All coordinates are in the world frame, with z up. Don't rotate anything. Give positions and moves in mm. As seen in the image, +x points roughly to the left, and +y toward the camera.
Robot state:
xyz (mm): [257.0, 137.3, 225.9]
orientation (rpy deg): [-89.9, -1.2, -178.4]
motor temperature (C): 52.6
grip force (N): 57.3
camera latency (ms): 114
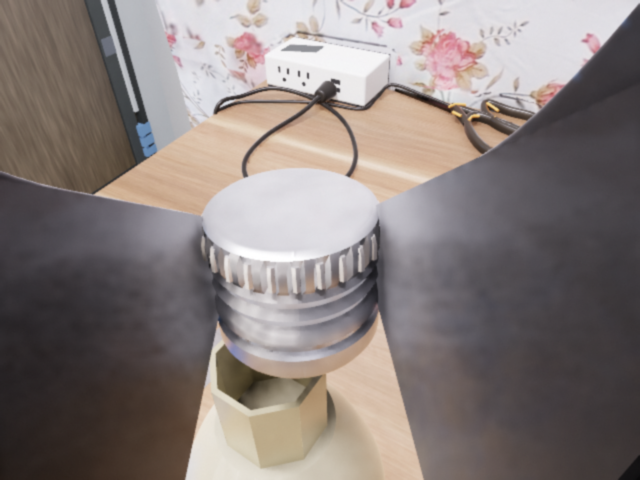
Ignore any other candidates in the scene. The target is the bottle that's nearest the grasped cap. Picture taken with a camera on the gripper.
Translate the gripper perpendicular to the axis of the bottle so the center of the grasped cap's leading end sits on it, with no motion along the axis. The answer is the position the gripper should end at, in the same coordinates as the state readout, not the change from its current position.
[265.4, 137.7, 225.9]
